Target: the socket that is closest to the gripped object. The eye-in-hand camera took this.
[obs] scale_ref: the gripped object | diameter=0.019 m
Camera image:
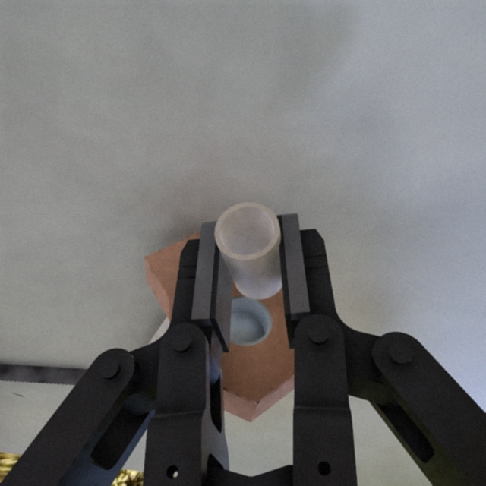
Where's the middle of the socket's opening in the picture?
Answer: (243, 319)
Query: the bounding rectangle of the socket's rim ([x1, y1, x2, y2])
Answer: [218, 298, 269, 342]
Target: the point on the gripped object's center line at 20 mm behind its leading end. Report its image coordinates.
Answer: (252, 250)
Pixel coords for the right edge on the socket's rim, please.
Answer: (269, 325)
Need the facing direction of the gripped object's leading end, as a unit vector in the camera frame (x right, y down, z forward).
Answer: [0.14, 0.45, 0.88]
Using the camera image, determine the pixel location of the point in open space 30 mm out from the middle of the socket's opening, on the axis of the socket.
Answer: (253, 274)
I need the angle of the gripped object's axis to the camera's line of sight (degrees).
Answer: 23 degrees
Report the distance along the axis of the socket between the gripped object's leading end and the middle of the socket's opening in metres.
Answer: 0.0257 m
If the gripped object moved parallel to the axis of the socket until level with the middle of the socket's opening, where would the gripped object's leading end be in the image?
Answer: (250, 312)
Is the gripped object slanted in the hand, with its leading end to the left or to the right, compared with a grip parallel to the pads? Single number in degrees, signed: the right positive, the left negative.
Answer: 0
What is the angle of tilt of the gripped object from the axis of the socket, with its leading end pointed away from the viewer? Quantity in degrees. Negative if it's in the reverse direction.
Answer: 18
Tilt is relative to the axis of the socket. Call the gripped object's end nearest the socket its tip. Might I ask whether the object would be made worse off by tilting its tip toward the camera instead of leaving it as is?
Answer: No
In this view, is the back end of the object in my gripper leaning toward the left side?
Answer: Yes
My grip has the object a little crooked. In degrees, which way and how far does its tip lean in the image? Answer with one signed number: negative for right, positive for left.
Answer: -11°
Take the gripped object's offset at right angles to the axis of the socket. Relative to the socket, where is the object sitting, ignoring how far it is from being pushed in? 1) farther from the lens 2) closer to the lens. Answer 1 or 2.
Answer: 1
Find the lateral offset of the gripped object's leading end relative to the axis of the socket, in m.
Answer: 0.0045 m
